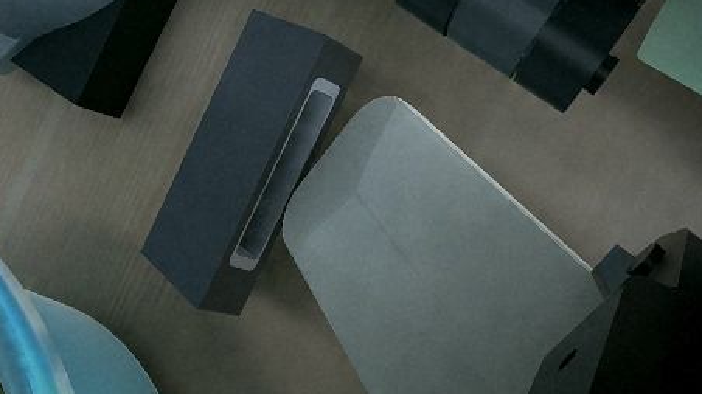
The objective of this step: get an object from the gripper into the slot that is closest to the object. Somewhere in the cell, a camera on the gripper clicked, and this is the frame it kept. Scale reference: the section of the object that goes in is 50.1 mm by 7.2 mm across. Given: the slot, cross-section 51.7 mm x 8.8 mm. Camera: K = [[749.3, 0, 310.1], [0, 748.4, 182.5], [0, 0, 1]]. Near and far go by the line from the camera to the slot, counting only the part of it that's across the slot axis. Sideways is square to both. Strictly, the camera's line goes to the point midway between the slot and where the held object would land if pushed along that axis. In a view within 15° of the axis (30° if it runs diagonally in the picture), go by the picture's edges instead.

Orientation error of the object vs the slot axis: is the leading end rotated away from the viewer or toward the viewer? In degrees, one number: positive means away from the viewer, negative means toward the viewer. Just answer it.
10
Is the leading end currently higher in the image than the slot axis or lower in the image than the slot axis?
Higher
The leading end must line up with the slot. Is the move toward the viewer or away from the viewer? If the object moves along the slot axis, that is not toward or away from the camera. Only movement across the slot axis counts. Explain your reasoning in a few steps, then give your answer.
Leading end at [331, 157], slot at [284, 176]
Gap along the axis ≈ 7.6 mm
Pushed straight in, it lands at [315, 148]
Its miss has a component of 13.2 px away from the viewer
Scale that way ≈ 2.62 px/mm
Offset = 13.2 / 2.62 = 5.0 mm
Answer: Toward
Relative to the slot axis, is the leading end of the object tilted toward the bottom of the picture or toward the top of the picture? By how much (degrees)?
Up, 14°
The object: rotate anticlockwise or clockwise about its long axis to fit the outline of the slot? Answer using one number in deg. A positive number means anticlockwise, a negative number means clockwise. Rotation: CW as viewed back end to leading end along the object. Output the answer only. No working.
5
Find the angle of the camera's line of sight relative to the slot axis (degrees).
41°
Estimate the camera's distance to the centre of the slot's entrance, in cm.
21.2 cm
